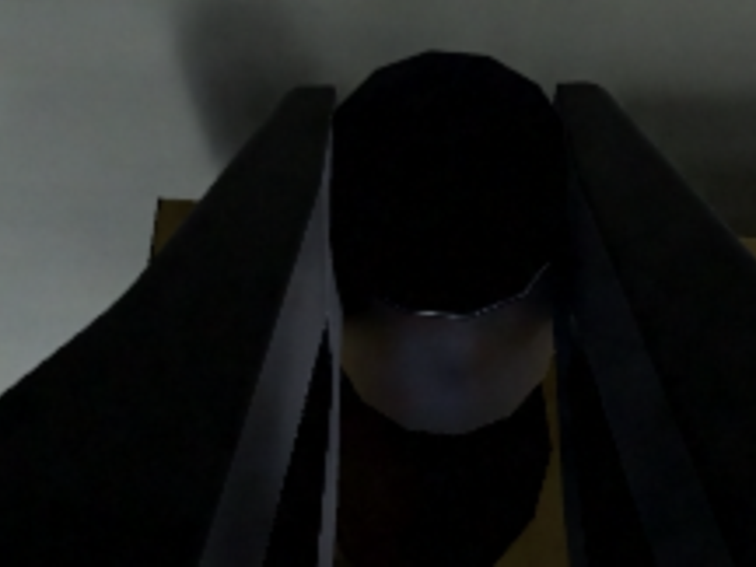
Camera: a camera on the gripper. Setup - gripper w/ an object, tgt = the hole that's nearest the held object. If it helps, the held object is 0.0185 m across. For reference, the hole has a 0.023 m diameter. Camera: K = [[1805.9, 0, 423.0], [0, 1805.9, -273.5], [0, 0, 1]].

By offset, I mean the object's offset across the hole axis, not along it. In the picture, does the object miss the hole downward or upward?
It misses upward in the picture.

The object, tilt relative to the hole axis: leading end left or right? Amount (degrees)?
left, 6°

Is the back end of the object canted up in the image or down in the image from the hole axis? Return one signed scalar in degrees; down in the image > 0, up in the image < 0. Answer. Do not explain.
-2

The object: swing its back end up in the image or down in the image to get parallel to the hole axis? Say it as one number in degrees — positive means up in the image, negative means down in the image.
-2
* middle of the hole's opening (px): (406, 437)
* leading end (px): (444, 313)
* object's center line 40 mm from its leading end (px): (447, 193)
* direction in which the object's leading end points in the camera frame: [0.01, 0.47, 0.88]
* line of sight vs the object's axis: 10°
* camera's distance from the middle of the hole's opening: 15.3 cm

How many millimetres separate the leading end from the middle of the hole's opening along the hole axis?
Can't tell exactly when looking along the axis: probably 0 to 16 mm. A side view would help.
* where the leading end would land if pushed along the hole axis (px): (447, 317)
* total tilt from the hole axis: 7°
